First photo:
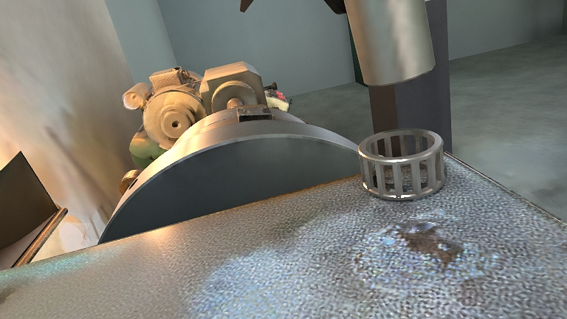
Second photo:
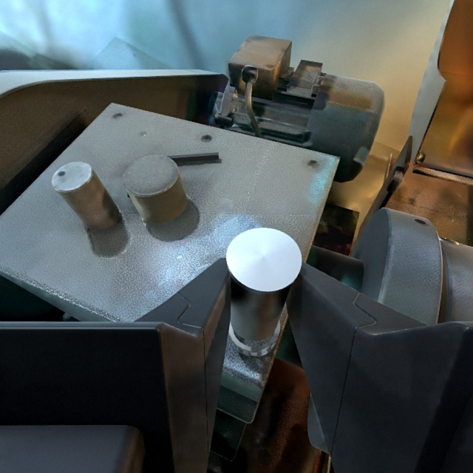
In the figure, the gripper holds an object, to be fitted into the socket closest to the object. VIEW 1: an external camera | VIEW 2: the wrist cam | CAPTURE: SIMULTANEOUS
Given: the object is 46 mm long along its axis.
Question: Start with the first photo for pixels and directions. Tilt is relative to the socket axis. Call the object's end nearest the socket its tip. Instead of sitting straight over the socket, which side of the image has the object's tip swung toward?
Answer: Right
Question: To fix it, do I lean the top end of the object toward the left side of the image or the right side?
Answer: Right side
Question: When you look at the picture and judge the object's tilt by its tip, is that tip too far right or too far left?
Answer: The tip is too far right.
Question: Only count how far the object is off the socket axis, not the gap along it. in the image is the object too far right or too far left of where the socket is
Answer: too far right
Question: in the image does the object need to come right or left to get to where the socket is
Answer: left
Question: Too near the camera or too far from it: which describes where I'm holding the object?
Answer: Too far from it.
